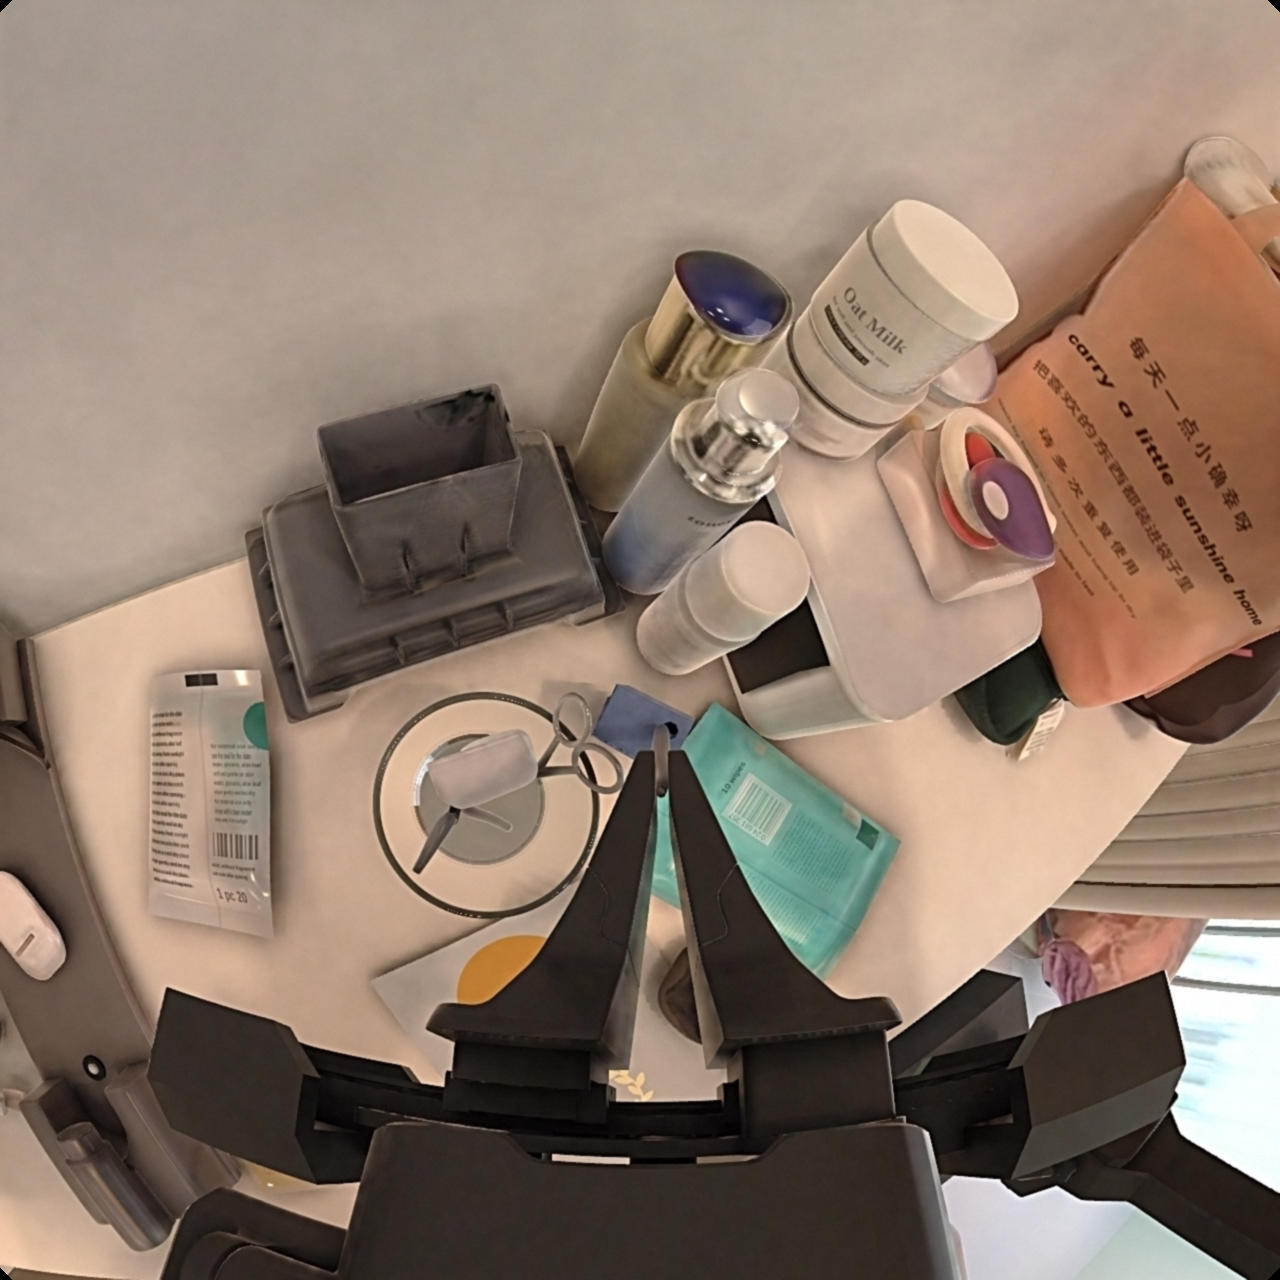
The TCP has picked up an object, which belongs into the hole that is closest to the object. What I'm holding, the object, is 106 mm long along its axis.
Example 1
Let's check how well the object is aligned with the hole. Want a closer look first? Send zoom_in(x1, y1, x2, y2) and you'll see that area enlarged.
zoom_in(620, 680, 720, 780)
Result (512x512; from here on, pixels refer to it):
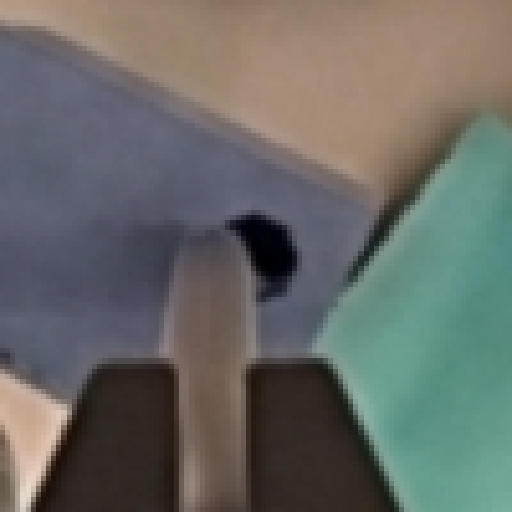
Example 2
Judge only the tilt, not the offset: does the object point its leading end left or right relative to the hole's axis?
left
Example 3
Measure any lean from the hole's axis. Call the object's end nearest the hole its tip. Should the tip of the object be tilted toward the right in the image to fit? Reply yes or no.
yes
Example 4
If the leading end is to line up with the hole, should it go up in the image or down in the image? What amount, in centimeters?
0.01 cm down
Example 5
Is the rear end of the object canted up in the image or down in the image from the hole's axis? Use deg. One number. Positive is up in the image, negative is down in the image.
-4
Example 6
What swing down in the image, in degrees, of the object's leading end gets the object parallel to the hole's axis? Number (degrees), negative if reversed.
4
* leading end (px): (214, 258)
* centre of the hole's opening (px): (254, 258)
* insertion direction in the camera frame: [0.11, 0.09, 0.99]
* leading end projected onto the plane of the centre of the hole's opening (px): (215, 257)
